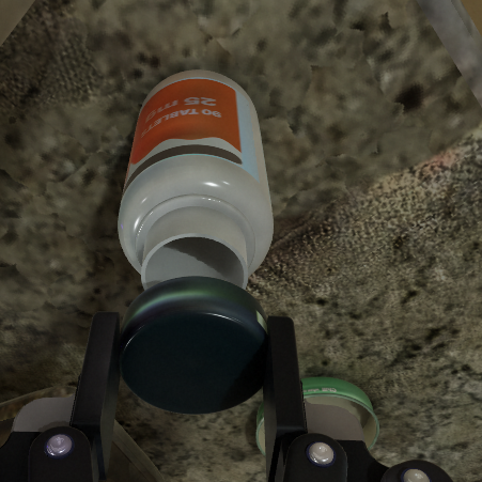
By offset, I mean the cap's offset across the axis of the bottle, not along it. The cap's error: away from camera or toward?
Away from the camera.
